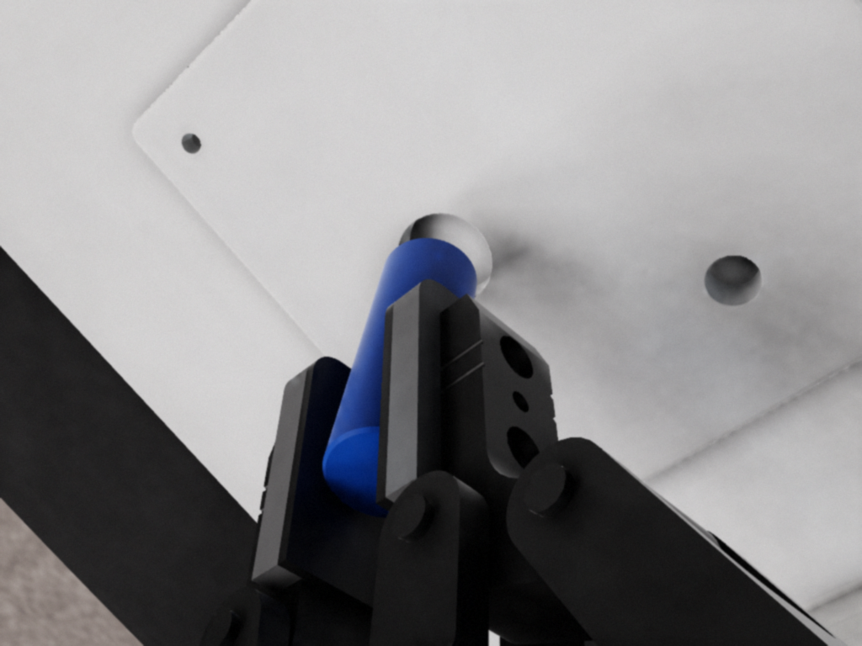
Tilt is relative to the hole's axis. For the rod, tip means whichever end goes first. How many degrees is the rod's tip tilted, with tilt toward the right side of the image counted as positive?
-8°

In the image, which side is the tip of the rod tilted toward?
Left

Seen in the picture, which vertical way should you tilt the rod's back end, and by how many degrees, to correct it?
Up, 10°

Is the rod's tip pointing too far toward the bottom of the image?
No

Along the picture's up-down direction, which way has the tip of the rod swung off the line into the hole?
Upward
